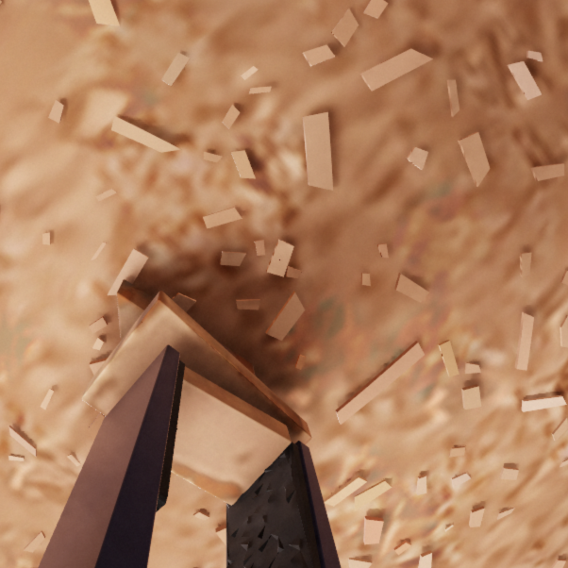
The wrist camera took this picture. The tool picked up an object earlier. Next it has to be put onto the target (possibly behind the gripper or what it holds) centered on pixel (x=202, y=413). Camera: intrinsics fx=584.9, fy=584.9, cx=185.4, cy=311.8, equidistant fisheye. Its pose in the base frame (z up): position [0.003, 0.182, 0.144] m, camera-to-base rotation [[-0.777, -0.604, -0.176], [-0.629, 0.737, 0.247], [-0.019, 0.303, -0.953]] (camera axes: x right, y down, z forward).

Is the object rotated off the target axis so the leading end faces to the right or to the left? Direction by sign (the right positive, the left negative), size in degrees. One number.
0

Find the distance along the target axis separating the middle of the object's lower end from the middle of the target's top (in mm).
2.9 mm

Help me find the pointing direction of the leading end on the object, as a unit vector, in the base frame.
[0.00, 0.01, -1.00]

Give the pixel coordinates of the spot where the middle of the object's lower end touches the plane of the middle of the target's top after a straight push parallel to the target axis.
(207, 422)

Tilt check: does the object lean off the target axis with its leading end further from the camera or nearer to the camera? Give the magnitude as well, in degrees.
0 deg

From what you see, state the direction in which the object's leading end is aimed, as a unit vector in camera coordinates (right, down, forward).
[0.01, -0.30, 0.95]

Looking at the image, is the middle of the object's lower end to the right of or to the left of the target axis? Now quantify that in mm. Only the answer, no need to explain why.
Right, 1.1 mm

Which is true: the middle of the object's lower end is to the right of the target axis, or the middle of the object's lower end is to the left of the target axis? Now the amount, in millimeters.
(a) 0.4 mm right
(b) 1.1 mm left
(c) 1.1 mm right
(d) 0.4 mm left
c

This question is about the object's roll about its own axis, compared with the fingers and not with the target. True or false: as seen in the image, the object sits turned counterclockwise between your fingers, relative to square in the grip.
True

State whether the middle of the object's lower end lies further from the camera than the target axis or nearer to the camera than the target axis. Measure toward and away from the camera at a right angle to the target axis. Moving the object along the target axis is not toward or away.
Further

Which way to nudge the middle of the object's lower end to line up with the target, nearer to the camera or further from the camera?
Nearer

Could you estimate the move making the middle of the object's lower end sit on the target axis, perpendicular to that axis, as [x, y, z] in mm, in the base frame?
[2.6, -1.2, 0.0]

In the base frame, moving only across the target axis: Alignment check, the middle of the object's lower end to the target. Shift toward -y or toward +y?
-y

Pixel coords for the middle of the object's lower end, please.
(207, 427)

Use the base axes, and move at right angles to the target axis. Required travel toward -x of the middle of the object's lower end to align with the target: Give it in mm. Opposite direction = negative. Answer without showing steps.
-2.6

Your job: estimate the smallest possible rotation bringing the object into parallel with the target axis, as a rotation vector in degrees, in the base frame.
[0, 0, 0]
